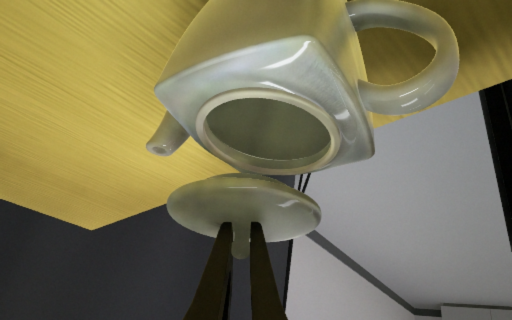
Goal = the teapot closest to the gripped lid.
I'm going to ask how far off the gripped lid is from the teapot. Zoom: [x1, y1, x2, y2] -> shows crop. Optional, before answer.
[110, 30, 400, 320]
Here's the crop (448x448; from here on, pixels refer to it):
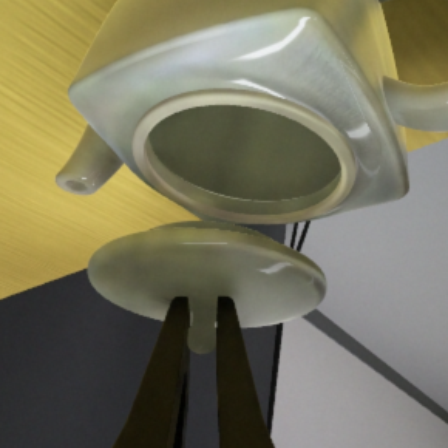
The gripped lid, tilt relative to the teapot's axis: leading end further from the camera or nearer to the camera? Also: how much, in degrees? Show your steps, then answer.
If it were straight, the gripped lid would be seen about 66° from end-on
It's seen about 66° from end-on
Its rear end leans 66 - 66 = 0°
=> 0°
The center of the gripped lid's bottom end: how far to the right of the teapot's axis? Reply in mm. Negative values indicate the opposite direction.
-3.6
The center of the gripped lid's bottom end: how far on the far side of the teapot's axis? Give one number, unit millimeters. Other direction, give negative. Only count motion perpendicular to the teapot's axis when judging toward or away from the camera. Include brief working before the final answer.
Leading end at (209, 256), teapot at (241, 171)
Gap along the axis ≈ 9.2 mm
Pushed straight on, it lands at (216, 224)
Its miss has a component of 56.1 px further from the camera
Scale that way ≈ 2.1 px/mm
Offset = 56.1 / 2.1 = 26.7 mm
=> +26.7
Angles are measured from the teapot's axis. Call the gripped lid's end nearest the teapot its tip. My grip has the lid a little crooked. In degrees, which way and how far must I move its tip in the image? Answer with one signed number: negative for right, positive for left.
-5°
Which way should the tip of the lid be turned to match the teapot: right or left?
Right
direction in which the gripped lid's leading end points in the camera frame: [0.07, -0.86, 0.50]
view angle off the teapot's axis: 57°
